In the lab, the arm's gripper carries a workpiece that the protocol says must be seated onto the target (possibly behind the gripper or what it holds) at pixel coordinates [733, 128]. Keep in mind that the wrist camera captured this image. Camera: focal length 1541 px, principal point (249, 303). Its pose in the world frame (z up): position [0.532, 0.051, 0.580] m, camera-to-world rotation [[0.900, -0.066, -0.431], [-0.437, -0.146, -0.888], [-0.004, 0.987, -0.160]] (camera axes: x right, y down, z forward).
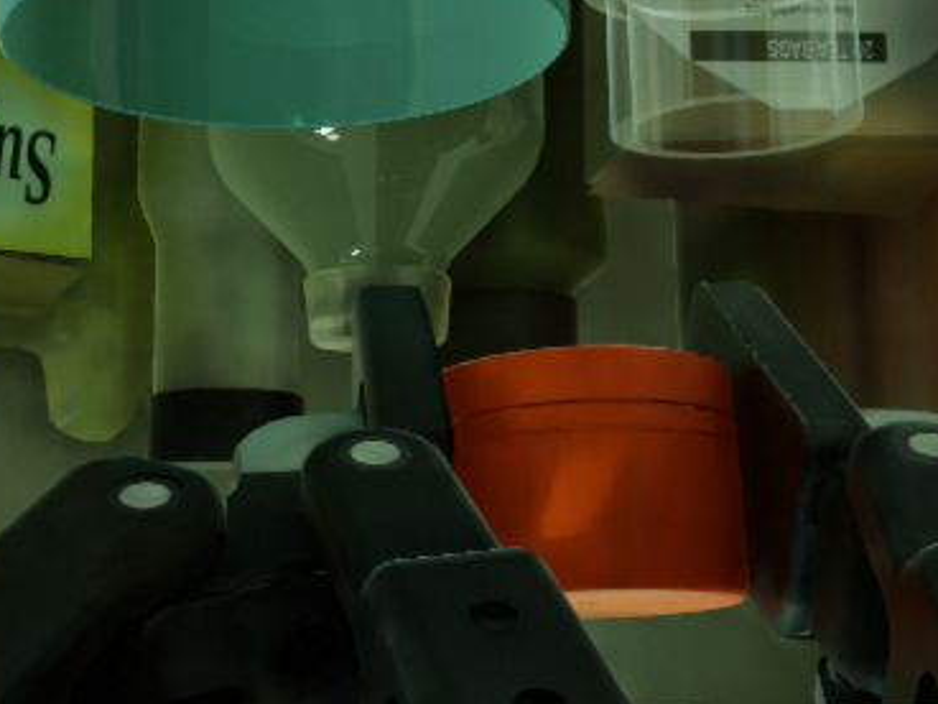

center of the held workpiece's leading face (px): (570, 383)
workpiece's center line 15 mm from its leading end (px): (580, 529)
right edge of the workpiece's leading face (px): (730, 372)
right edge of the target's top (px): (863, 119)
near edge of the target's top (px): (739, 93)
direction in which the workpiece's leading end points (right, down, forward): [-0.01, -0.96, 0.28]
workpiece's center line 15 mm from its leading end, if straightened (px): (574, 531)
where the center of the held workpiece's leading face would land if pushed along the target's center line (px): (562, 118)
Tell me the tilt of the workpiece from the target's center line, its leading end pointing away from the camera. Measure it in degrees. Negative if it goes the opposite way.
+7
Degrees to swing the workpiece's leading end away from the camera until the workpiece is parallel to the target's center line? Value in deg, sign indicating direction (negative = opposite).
-7
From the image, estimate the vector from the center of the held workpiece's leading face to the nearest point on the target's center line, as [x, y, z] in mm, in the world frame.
[15.7, -11.6, 0.0]
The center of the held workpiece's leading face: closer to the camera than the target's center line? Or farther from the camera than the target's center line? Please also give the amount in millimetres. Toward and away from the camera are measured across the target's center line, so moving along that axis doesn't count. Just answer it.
8.4 mm closer
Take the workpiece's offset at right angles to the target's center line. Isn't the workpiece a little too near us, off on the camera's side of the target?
Yes
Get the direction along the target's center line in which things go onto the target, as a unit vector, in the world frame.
[0.00, 0.00, -1.00]
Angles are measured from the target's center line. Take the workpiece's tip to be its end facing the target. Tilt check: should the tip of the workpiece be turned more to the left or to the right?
right
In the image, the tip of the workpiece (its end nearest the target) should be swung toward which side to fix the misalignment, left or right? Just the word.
right
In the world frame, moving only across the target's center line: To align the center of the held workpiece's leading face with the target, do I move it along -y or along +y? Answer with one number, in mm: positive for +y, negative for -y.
-11.6
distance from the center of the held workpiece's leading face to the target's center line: 19.5 mm
